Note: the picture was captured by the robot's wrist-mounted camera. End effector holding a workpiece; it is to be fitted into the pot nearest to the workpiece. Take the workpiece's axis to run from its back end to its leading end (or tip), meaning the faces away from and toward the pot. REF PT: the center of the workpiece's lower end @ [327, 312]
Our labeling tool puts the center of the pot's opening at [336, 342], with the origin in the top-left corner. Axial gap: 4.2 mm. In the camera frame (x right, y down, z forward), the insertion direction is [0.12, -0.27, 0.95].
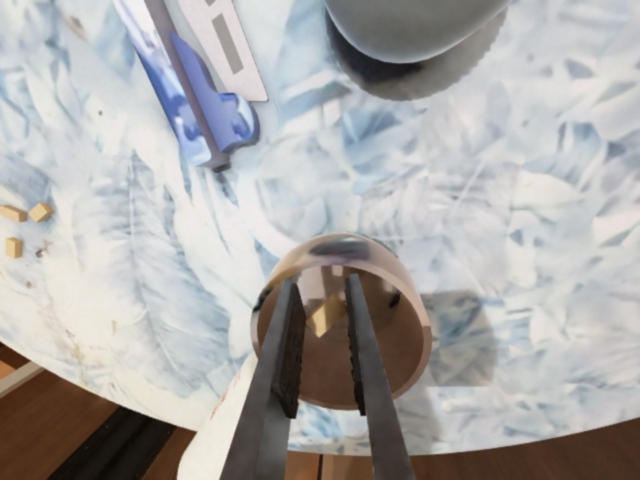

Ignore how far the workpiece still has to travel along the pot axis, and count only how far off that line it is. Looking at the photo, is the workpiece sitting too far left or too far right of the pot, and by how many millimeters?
Too far left, 7 mm

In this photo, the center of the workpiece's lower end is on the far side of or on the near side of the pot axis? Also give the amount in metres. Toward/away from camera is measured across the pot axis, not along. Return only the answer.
0.021 m to the near side

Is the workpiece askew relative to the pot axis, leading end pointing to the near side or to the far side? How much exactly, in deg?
11° to the far side

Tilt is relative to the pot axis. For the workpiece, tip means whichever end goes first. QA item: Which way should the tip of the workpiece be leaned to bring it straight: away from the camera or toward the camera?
The tip should be leaned 11° toward the camera.
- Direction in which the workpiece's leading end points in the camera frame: [0.10, -0.08, 0.99]
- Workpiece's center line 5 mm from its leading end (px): [326, 316]
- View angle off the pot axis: 41°
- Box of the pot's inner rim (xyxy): [257, 265, 423, 405]
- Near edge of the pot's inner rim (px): [345, 265]
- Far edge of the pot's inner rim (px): [328, 403]
